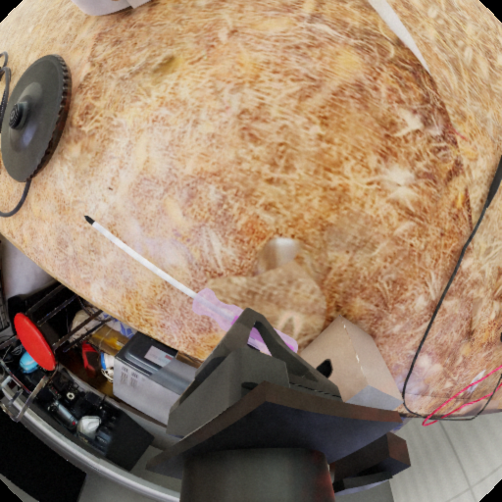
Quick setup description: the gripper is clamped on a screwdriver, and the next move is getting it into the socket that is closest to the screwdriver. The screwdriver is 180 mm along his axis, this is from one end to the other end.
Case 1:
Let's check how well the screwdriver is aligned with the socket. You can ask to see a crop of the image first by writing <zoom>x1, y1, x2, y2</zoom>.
<zoom>250, 300, 360, 410</zoom>
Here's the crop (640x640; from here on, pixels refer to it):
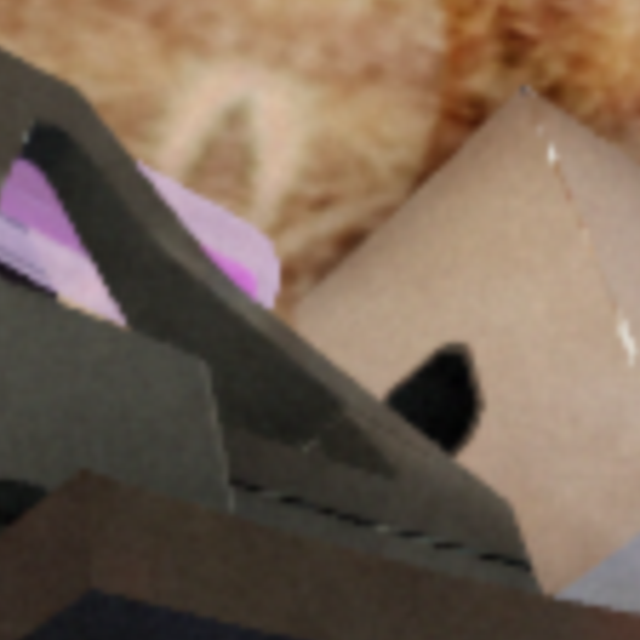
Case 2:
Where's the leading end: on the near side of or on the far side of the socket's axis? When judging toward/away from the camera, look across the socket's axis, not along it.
far side
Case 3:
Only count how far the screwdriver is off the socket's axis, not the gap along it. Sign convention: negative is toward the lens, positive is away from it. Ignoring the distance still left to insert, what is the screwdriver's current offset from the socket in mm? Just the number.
5.9
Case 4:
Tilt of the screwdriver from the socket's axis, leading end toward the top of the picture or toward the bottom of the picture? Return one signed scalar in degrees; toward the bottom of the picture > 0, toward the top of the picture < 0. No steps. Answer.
-2
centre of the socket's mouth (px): (424, 418)
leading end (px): (249, 307)
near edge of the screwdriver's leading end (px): (275, 321)
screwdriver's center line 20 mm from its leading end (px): (120, 238)
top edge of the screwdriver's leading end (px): (278, 255)
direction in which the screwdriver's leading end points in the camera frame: [0.83, 0.55, 0.11]
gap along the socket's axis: 28.1 mm
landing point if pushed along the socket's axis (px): (409, 394)
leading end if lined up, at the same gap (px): (260, 330)
